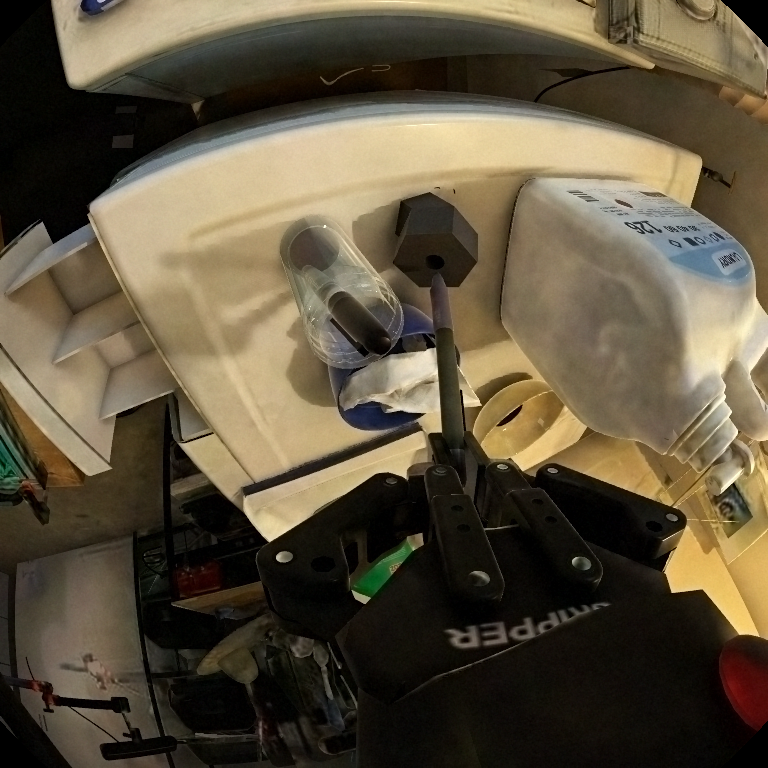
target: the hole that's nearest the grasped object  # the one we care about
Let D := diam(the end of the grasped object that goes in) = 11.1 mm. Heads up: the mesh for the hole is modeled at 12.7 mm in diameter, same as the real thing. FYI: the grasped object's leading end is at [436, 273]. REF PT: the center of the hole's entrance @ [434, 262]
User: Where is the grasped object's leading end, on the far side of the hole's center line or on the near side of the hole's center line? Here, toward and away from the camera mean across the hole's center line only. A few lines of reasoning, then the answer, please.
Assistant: Leading end at [436, 273], hole at [434, 262]
Gap along the axis ≈ 5.9 mm
Pushed straight in, it lands at [437, 266]
Its miss has a component of 3.9 px to the far side
Scale that way ≈ 1.12 px/mm
Offset = 3.9 / 1.12 = 3.5 mm
=> far side
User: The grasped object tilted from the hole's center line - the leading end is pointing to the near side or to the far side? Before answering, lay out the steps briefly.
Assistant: Leading end at [436, 273]
50 mm back along its center line: [444, 336]
If it were straight, that would be at [428, 337]
The difference has a component of 2.8 px to the near side
At about 1.05 px/mm, that's 2.8 / 1.05 = 2.7 mm
Its rear end leans asin(2.7 / 50) = 3° that way, so its leading end points to the far side
=> far side
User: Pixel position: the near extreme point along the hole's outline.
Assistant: [435, 254]
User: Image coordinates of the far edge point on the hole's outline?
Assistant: [433, 269]
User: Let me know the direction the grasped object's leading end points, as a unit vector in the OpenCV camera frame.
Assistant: [0.01, -0.87, 0.49]
